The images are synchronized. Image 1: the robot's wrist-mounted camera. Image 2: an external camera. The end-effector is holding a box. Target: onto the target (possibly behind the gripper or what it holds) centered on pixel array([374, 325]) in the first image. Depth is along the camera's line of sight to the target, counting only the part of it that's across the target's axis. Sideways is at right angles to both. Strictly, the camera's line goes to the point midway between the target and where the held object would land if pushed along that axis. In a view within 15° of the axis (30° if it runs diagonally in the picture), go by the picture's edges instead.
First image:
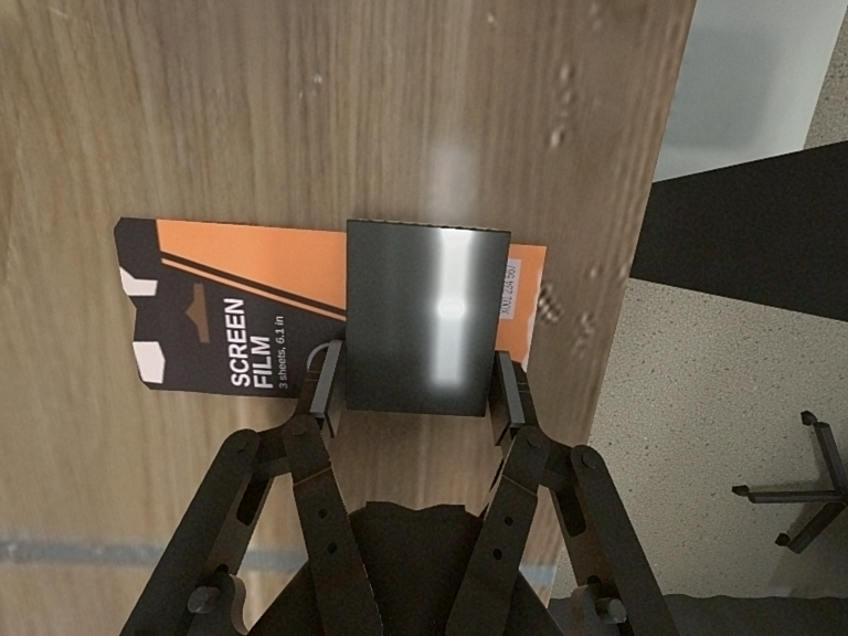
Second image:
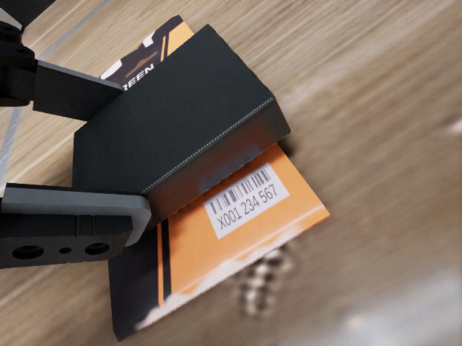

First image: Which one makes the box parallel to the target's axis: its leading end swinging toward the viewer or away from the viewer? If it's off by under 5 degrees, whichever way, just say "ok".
ok
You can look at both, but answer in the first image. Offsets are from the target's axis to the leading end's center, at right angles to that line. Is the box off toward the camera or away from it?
toward
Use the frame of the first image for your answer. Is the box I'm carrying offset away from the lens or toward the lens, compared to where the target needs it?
It's offset toward the lens.
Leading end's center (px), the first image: [421, 316]
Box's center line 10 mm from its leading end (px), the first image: [422, 322]
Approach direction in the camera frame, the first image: [-0.03, -0.26, 0.97]
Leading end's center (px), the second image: [176, 144]
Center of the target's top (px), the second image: [161, 131]
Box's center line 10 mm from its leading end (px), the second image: [161, 131]
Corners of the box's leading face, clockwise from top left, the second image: [103, 151], [227, 54], [293, 132], [110, 257]
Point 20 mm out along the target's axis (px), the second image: [135, 108]
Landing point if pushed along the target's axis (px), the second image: [184, 151]
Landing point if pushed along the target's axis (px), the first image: [421, 313]
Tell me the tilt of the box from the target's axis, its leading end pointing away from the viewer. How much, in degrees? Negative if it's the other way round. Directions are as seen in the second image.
-1
